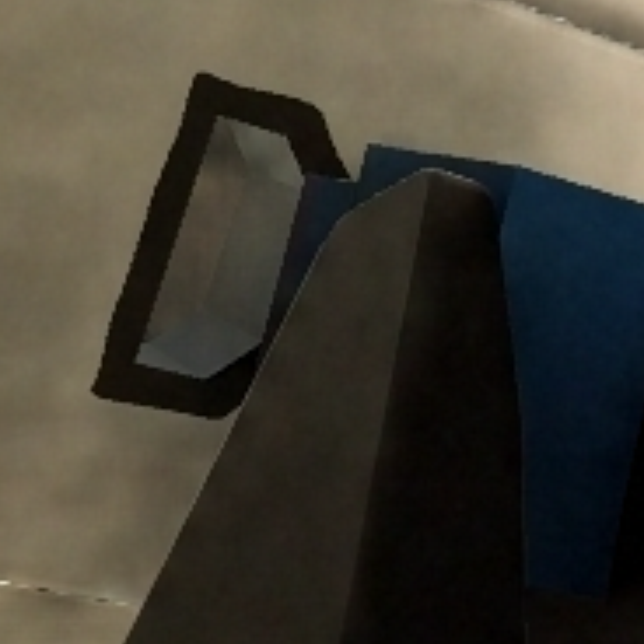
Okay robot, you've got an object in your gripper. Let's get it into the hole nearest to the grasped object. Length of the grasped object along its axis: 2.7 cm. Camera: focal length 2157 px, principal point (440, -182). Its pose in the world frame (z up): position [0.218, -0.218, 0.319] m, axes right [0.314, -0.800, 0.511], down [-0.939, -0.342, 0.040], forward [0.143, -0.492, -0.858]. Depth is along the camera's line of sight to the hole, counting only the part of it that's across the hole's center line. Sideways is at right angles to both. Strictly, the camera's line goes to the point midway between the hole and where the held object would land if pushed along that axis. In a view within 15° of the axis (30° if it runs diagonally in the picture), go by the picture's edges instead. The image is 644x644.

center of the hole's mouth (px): (234, 254)
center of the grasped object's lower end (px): (325, 313)
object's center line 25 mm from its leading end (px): (542, 377)
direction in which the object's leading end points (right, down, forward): [-0.51, 0.06, 0.86]
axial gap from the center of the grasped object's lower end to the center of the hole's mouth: 20 mm
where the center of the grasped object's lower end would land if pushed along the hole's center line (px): (196, 247)
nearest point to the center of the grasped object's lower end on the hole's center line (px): (367, 321)
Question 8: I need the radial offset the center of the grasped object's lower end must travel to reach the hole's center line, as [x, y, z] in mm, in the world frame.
[0.2, -3.2, 0.0]
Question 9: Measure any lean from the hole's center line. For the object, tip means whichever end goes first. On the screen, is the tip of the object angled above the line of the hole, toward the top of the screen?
No
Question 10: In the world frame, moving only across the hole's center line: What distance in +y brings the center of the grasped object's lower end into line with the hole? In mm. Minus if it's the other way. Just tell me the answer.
-3
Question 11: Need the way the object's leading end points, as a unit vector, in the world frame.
[-0.09, -0.03, -1.00]
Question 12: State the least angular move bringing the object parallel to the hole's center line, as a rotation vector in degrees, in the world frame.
[2, -5, 0]
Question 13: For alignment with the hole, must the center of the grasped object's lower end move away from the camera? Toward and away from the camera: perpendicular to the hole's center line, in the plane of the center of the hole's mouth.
yes
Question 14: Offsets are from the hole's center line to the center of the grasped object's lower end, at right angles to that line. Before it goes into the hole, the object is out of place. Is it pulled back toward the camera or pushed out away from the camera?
Pulled back
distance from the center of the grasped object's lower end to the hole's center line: 3 mm
